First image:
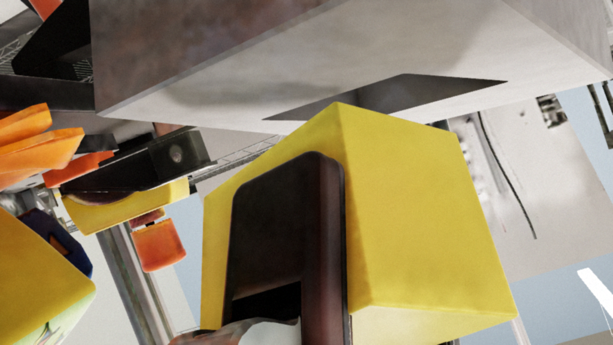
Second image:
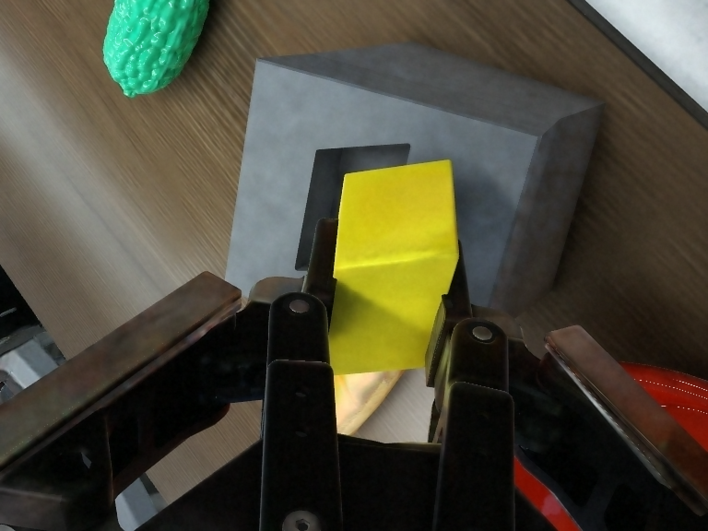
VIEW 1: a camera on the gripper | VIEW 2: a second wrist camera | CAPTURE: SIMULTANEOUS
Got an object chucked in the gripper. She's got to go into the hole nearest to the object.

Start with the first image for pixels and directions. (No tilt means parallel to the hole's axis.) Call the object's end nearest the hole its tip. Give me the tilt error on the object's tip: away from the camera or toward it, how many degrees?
Away from the camera, 29°
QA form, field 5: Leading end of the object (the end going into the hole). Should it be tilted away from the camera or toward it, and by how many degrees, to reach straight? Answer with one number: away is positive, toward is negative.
-29°
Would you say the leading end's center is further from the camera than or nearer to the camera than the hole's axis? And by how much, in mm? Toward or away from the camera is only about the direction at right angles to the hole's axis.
11 mm nearer
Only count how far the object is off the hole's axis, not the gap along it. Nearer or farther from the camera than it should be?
nearer
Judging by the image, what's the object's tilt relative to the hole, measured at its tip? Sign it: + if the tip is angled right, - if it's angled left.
-4°
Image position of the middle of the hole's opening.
(378, 101)
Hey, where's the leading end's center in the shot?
(324, 166)
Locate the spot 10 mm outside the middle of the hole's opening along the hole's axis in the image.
(383, 144)
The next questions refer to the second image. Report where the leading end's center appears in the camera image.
(386, 223)
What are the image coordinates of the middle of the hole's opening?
(349, 210)
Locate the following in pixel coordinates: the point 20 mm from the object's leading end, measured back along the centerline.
(383, 272)
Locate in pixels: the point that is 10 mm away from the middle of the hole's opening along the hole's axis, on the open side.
(336, 218)
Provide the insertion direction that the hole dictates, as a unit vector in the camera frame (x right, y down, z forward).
[0.37, -0.29, 0.88]
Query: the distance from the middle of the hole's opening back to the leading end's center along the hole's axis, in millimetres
15
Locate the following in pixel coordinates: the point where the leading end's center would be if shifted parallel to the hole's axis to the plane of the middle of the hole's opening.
(402, 211)
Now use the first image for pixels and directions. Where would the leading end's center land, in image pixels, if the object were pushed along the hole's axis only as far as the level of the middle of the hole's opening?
(316, 97)
